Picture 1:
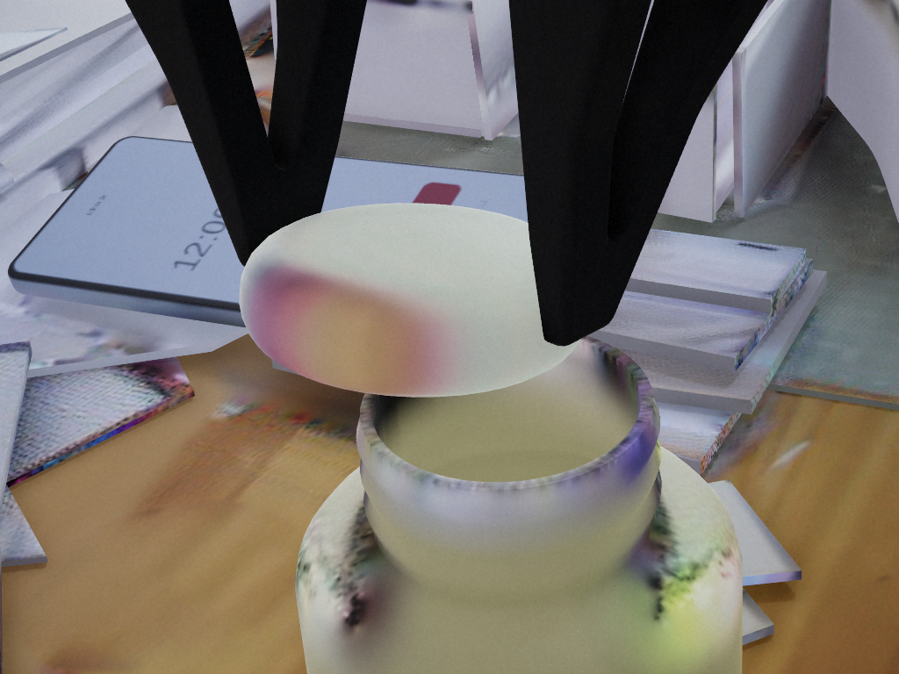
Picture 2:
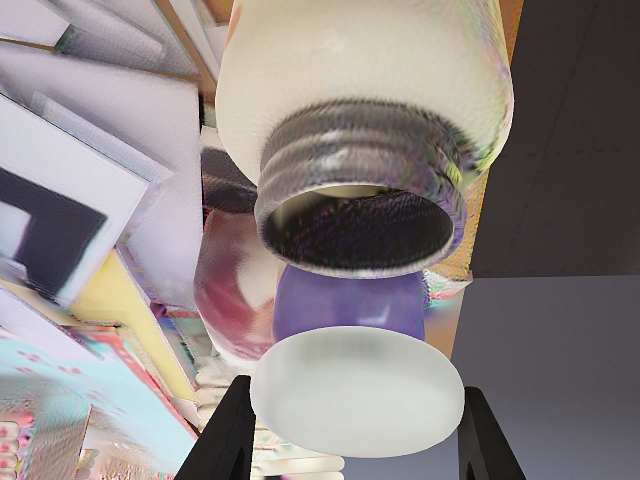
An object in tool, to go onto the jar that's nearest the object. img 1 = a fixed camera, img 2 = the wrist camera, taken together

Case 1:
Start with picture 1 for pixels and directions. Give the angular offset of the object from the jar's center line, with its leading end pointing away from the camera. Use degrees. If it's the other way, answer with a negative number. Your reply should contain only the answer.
-10
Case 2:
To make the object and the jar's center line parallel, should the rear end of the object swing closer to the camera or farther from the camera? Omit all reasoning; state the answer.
Closer
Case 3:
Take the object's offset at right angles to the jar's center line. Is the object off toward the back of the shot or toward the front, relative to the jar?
Toward the front
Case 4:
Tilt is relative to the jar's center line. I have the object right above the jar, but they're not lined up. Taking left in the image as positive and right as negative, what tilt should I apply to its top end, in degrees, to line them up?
6°
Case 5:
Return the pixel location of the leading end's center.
[414, 342]
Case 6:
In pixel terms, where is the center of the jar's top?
[506, 402]
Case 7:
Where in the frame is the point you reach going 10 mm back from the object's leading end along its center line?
[415, 278]
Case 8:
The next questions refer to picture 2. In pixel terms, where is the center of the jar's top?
[358, 237]
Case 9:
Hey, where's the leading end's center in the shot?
[356, 368]
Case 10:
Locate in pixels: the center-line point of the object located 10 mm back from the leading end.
[355, 408]
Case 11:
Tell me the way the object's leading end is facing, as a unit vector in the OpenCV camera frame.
[0.08, -0.76, 0.64]
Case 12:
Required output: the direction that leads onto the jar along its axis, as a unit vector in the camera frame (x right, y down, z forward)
[0.05, -0.88, 0.47]
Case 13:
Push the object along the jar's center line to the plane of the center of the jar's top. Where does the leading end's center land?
[358, 278]
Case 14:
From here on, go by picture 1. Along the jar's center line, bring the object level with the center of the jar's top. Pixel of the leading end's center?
[427, 479]
